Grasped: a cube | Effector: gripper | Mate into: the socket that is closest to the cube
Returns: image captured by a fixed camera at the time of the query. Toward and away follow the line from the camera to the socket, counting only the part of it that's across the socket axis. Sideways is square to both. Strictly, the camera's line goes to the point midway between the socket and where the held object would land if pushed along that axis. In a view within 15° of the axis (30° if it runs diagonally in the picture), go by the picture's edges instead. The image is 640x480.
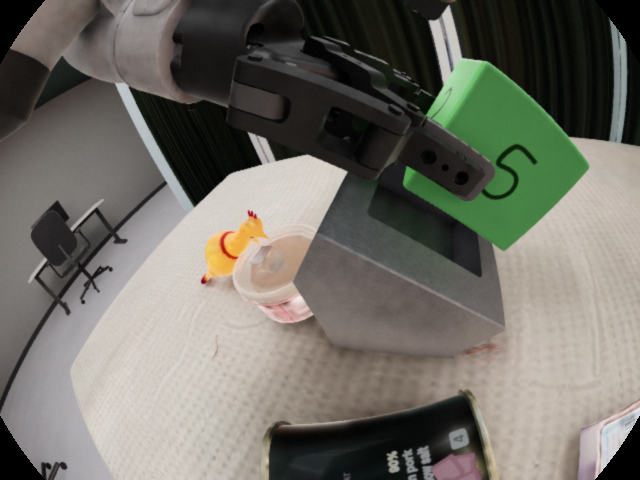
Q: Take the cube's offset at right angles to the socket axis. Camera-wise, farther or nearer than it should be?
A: Farther
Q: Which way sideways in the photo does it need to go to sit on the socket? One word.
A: left
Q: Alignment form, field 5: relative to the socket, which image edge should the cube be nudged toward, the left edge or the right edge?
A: Left edge
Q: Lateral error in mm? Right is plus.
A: 2.8 mm
